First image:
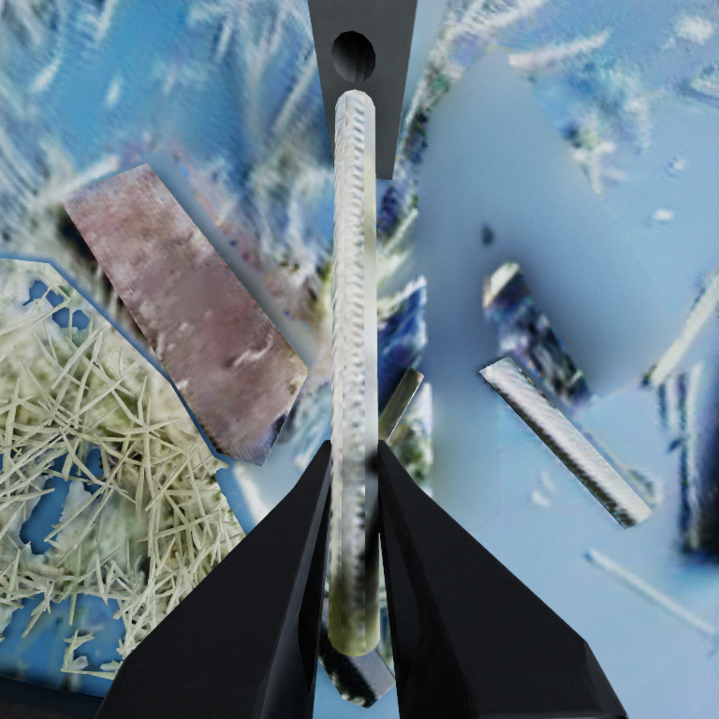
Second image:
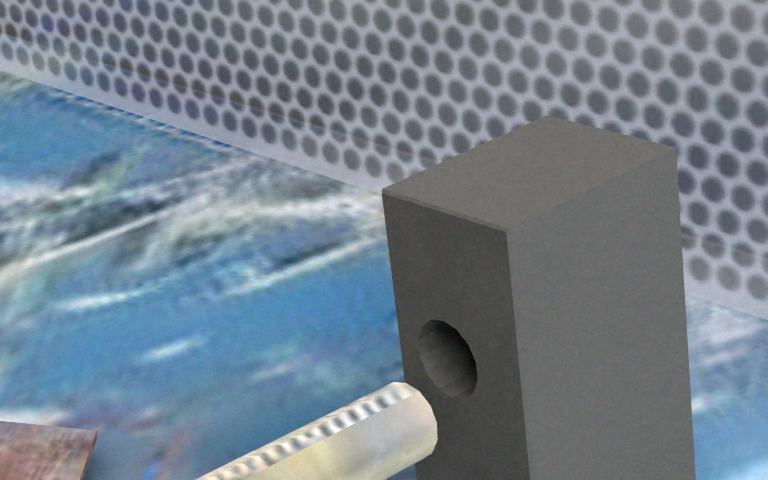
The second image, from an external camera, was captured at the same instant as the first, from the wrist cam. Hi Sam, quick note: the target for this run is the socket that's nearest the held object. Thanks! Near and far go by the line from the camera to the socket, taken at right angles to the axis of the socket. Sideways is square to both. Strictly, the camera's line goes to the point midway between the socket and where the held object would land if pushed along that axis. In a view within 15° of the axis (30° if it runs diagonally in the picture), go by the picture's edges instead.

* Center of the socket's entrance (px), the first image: (353, 58)
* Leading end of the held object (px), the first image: (355, 111)
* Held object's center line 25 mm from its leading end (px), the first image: (355, 160)
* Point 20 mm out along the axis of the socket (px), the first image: (348, 103)
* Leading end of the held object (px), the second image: (408, 420)
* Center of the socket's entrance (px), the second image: (447, 359)
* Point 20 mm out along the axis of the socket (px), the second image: (381, 394)
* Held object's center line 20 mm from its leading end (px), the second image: (347, 451)
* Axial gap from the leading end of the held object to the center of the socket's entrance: 15.3 mm
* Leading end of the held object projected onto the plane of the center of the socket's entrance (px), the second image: (457, 393)
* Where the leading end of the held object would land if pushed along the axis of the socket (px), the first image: (359, 79)

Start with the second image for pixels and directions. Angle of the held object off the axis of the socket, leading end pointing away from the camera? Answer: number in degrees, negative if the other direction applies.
+8.7

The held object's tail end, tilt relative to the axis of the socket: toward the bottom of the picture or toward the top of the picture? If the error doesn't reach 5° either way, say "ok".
ok
